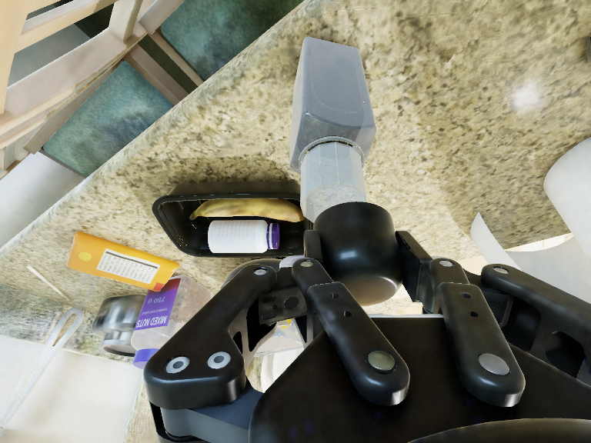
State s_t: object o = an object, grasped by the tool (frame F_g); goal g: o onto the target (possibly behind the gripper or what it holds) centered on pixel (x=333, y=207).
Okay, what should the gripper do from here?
Move the object 9.9 mm left and 5.1 mm towards the camera. Then slide it straight on.
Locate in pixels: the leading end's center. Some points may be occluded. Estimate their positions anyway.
(352, 227)
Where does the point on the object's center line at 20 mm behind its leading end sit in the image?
(355, 256)
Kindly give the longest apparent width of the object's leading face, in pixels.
80
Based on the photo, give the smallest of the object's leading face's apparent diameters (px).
47
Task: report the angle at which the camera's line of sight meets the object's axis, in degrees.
54
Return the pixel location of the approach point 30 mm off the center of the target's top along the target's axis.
(336, 248)
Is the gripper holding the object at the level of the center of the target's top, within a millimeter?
no
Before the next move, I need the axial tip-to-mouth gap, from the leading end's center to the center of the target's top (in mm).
12.9
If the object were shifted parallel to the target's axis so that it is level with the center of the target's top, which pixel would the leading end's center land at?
(350, 210)
